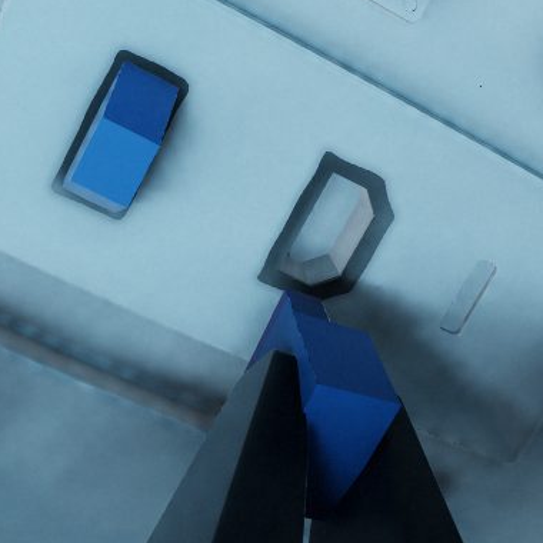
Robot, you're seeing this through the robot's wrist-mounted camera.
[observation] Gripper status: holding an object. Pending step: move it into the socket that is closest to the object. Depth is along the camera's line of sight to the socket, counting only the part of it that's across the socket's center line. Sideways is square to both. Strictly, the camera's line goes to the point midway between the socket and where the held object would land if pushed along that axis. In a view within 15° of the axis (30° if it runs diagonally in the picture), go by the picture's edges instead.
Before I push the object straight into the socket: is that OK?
Not yet. Swing the object's rear end 9° toward the camera, pivoting on its leading end. Move the object 13.0 mm right and 6.9 mm toward the camera. Then push it straight in.
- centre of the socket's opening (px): (331, 235)
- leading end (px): (286, 340)
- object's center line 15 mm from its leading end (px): (306, 401)
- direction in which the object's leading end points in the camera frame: [-0.26, -0.43, 0.86]
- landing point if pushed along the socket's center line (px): (274, 303)
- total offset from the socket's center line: 14.7 mm
